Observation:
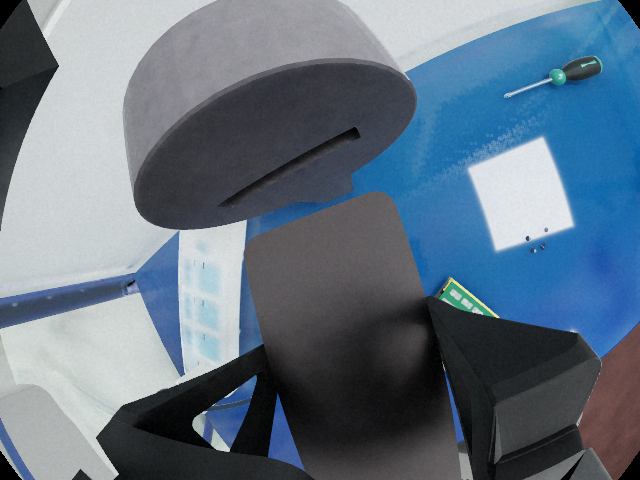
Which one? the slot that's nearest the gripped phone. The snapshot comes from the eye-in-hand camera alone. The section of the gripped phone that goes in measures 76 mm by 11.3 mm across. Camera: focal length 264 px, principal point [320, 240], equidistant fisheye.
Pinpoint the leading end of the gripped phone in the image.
[312, 218]
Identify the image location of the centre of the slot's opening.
[285, 170]
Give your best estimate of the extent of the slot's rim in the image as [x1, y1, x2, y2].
[215, 126, 360, 207]
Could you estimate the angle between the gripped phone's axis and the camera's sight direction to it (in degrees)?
71°
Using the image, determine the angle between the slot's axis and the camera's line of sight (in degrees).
69°
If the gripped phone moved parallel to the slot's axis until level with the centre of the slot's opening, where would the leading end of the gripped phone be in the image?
[291, 168]
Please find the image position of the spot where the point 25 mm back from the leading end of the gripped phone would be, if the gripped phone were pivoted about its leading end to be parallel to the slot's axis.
[333, 267]
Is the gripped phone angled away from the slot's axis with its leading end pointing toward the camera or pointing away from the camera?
Away
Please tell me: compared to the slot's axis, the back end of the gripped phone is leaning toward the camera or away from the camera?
Toward
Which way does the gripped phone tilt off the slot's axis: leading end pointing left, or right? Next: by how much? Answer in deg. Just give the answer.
Right, 8°
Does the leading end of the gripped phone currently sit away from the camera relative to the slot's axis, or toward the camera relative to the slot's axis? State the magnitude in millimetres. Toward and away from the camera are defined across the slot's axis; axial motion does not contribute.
Away, 0.6 mm
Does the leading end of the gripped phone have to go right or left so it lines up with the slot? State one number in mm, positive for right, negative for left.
-3.1
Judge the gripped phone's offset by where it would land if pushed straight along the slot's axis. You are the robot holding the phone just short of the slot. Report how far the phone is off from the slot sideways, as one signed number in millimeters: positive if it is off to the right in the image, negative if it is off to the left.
+3.1 mm
